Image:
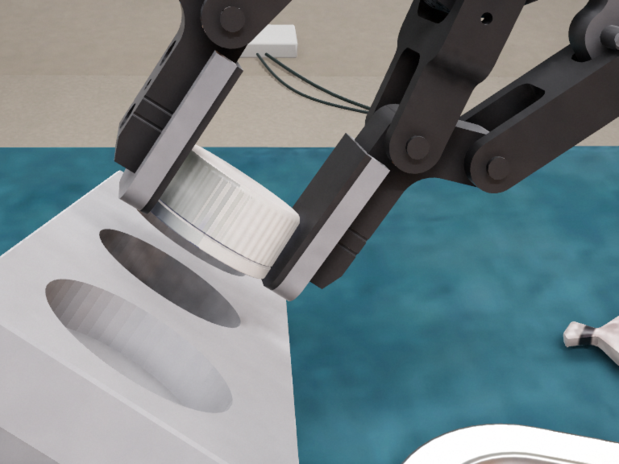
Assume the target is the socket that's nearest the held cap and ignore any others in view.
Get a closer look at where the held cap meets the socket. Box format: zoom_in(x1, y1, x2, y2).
zoom_in(20, 160, 290, 430)
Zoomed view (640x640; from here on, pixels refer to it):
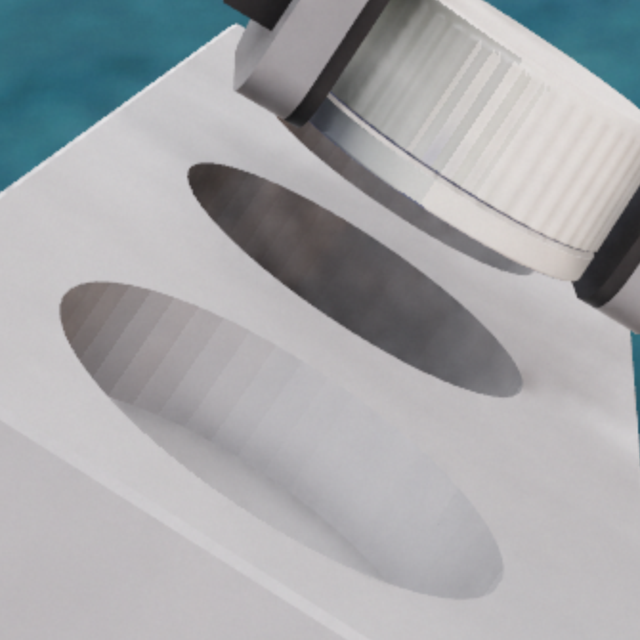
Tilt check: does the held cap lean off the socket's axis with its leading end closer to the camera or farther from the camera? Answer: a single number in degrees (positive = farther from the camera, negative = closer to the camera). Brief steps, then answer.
Leading end at [435, 185]
10 mm back along its center line: [493, 98]
If it were straight, that would be at [494, 100]
The difference has a component of 0.5 px farther from the camera
At about 1.42 px/mm, that's 0.5 / 1.42 = 0.4 mm
Its tail end leans asin(0.4 / 10) = 2° that way, so its leading end points closer to the camera
Answer: -2
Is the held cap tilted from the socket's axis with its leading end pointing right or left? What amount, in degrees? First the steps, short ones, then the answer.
Leading end at [435, 185]
10 mm back along its center line: [493, 98]
If it were straight, that would be at [494, 100]
The difference has a component of 1.8 px left
At about 10.57 px/mm, that's 1.8 / 10.57 = 0.2 mm
Its tail end leans asin(0.2 / 10) = 1° that way, so its leading end points right
Answer: 1 deg right
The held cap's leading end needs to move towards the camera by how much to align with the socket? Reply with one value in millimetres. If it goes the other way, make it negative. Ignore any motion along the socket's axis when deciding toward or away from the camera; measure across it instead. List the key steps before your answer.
Leading end at [435, 185], socket at [358, 277]
Gap along the axis ≈ 12.3 mm
Pushed straight in, it lands at [363, 290]
Its miss has a component of 7.4 px closer to the camera
Scale that way ≈ 2.37 px/mm
Offset = 7.4 / 2.37 = 3.1 mm
Answer: -3.1
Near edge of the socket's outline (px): [330, 318]
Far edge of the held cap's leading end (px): [448, 166]
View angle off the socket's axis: 77 deg
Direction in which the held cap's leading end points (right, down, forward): [-0.56, 0.83, 0.08]
